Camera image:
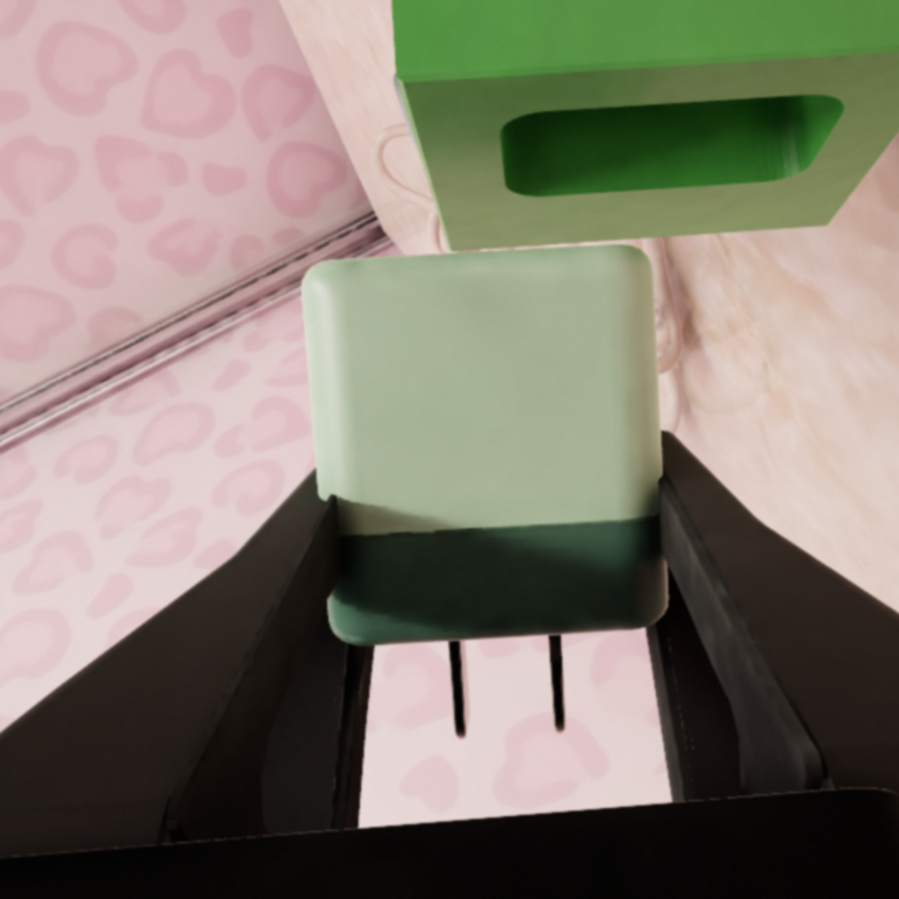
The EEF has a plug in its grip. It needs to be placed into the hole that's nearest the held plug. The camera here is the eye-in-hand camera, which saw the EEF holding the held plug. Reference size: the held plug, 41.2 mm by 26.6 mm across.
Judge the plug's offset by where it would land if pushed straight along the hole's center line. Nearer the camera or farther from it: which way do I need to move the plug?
Farther from it.
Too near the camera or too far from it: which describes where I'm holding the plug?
Too near the camera.
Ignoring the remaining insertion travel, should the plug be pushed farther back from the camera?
Yes.
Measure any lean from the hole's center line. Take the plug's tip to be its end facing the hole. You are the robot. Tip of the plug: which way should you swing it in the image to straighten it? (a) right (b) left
b
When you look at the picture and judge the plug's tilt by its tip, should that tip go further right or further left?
The tip should go further left.
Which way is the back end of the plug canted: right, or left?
It's canted left.
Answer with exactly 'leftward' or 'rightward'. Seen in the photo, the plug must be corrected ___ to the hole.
rightward
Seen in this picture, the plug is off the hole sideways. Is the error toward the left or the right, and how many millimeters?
Toward the left, 24.4 mm
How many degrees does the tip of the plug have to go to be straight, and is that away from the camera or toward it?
15°, away from the camera
